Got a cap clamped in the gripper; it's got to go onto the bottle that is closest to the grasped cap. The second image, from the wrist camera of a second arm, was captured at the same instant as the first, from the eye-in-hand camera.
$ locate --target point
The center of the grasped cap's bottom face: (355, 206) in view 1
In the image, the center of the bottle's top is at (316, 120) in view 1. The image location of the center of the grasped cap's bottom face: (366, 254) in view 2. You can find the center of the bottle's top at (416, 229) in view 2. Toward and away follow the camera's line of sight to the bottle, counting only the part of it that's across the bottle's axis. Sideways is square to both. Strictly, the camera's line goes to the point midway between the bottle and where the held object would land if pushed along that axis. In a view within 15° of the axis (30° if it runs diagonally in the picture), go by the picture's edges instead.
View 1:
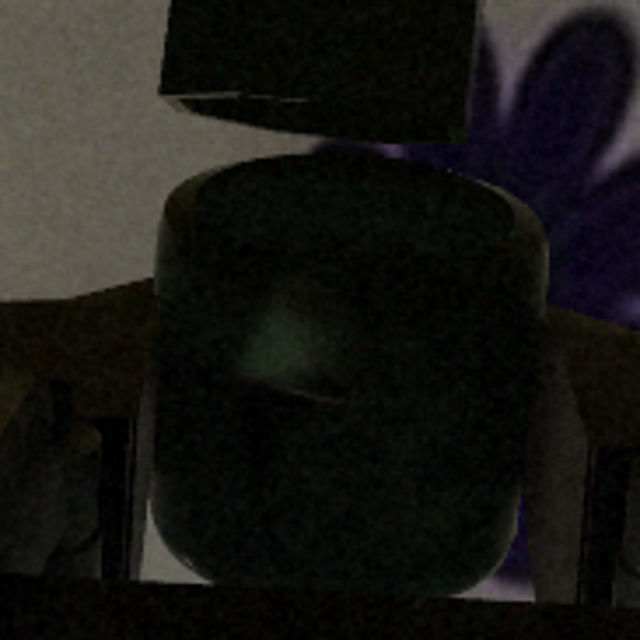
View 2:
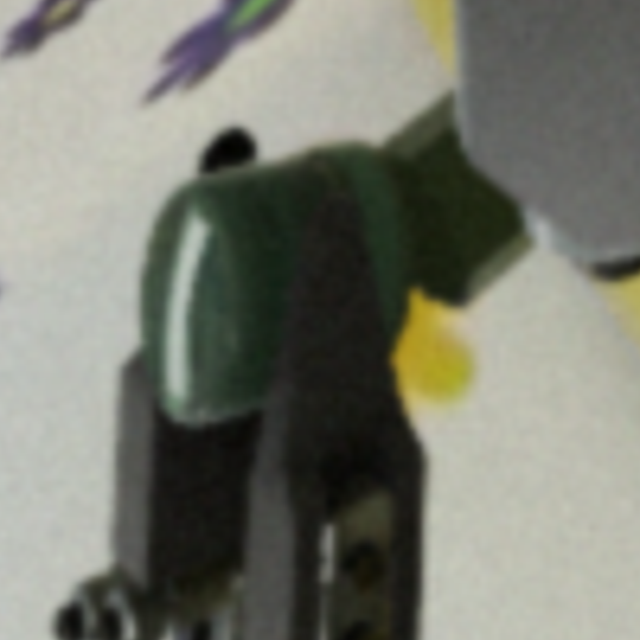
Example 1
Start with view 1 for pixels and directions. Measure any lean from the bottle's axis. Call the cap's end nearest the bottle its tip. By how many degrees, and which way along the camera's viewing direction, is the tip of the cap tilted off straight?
25° toward the camera
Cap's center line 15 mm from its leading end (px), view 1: (343, 379)
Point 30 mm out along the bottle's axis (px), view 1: (270, 496)
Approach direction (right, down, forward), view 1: [0.12, -0.98, 0.18]
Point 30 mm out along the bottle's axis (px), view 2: (241, 373)
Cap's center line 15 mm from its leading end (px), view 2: (274, 278)
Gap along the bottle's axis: 7 mm
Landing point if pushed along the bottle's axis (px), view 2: (402, 225)
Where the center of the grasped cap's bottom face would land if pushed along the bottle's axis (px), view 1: (365, 125)
